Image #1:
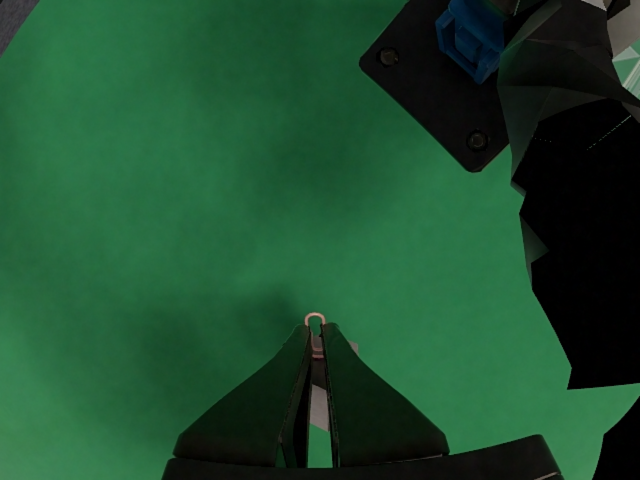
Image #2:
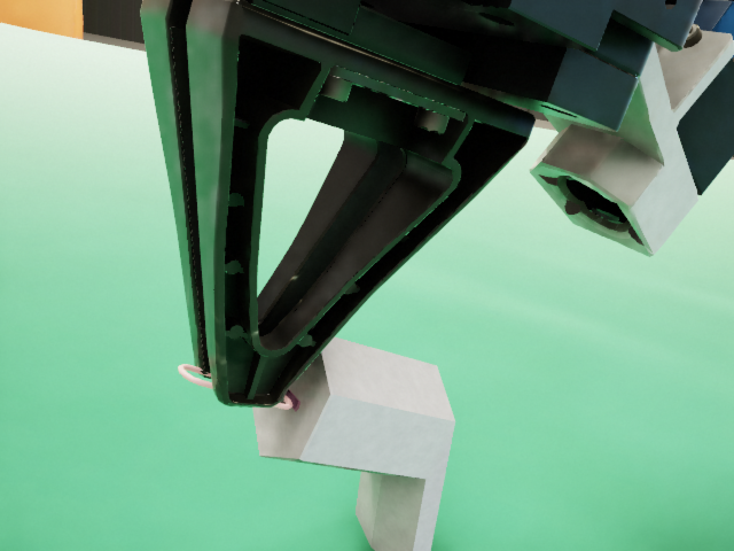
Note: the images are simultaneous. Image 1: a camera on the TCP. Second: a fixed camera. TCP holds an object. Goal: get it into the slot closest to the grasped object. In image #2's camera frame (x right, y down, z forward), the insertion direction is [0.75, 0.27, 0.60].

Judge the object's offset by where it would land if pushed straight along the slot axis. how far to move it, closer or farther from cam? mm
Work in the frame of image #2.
farther, 2.2 mm
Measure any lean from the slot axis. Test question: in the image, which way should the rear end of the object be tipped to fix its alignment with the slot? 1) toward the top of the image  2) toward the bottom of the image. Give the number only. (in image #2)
2
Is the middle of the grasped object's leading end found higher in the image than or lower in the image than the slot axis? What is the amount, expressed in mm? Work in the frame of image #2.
1.4 mm lower
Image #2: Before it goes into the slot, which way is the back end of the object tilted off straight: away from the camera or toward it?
The back end is tilted 1.5° toward the camera.
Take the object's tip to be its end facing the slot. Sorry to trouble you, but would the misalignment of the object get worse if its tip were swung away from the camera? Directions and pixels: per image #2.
Yes
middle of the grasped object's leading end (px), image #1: (319, 357)
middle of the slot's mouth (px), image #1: (325, 358)
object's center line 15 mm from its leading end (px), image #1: (317, 335)
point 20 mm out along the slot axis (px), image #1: (324, 326)
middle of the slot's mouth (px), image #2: (287, 395)
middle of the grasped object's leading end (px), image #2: (290, 402)
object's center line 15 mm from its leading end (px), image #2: (234, 385)
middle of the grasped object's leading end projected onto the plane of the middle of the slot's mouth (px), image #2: (292, 402)
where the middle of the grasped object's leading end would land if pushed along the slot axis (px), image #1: (319, 358)
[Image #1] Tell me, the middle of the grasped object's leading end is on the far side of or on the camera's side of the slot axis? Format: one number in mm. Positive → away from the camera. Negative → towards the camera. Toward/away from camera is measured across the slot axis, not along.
+0.5
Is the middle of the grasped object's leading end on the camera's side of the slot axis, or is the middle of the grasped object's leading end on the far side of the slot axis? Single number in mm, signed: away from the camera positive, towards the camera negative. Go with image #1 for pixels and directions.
+0.5
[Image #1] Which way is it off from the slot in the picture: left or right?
Left
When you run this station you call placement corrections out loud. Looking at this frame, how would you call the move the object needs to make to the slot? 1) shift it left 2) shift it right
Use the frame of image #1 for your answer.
2
